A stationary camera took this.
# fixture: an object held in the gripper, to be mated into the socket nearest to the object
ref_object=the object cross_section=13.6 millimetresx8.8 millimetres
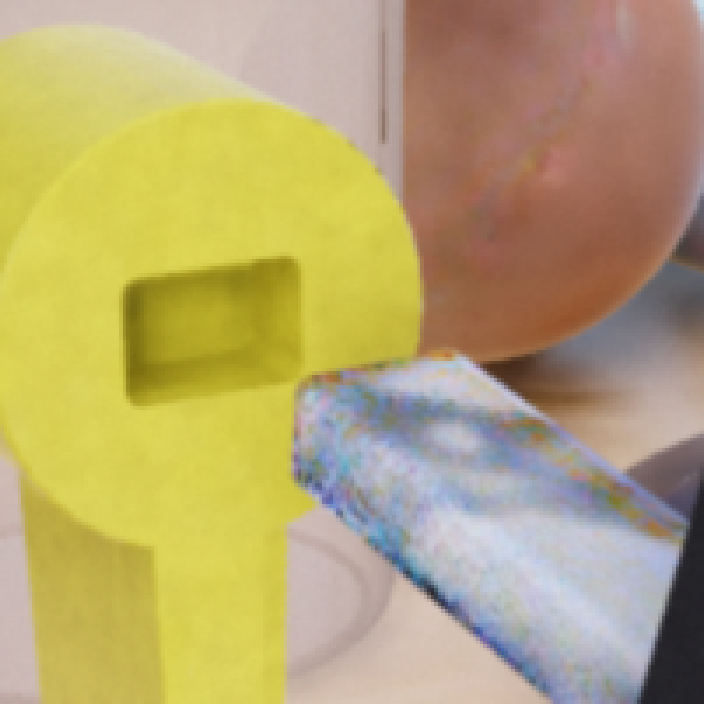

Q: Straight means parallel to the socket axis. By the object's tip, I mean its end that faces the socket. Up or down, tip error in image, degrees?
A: Up 8°
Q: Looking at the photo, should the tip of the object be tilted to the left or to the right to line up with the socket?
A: To the right.
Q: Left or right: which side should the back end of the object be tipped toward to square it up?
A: Left
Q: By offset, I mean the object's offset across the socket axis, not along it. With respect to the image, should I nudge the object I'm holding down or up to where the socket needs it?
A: down
